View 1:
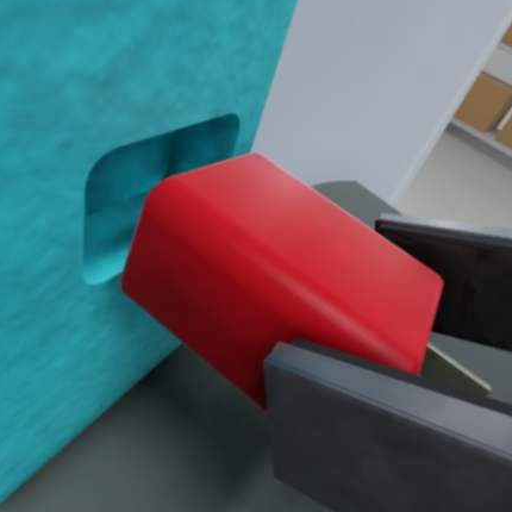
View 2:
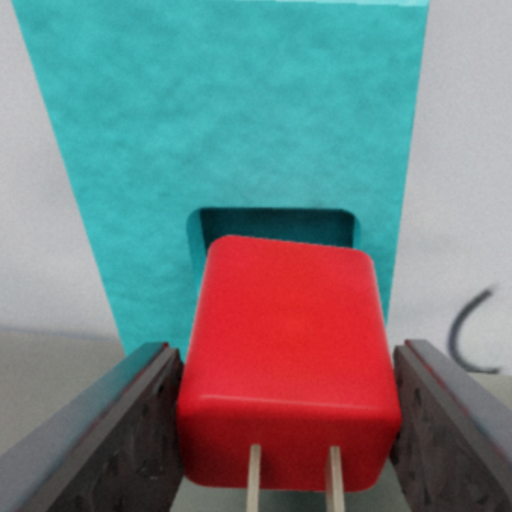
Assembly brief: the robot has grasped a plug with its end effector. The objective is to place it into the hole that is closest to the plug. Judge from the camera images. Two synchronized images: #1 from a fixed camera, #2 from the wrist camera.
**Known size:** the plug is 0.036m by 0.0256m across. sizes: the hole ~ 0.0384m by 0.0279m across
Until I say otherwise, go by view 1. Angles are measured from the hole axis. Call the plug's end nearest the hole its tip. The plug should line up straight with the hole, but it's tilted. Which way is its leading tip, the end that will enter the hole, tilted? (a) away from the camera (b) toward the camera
b
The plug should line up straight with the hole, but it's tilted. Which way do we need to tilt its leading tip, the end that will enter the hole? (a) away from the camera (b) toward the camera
a
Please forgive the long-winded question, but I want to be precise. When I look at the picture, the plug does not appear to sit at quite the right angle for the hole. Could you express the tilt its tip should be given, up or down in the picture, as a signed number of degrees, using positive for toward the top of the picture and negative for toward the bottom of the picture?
-2.4°
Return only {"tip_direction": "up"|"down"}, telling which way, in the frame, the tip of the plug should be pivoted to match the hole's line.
{"tip_direction": "down"}
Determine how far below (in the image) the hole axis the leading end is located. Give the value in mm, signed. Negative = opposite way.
+0.4
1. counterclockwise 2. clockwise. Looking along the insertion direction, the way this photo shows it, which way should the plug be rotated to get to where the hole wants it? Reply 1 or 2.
1
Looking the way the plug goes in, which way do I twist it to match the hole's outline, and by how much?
Counterclockwise, 6.9°
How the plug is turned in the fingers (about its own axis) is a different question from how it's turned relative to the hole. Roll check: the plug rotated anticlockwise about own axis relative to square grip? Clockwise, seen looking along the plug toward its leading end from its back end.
no
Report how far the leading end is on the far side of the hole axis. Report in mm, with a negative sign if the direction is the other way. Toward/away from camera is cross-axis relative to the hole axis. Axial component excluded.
+4.4
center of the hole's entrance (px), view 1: (169, 195)
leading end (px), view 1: (193, 213)
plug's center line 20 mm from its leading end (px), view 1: (273, 274)
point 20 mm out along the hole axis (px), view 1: (253, 252)
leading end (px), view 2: (289, 286)
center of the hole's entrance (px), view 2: (276, 265)
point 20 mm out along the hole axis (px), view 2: (272, 317)
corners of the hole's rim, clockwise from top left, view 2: (181, 206), (363, 208), (355, 314), (200, 314)
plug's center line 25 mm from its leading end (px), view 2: (288, 364)
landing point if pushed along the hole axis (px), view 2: (289, 277)
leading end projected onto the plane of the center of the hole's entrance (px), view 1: (177, 203)
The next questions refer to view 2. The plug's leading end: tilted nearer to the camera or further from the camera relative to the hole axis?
nearer
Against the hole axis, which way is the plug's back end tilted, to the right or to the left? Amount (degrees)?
0.8 degrees right
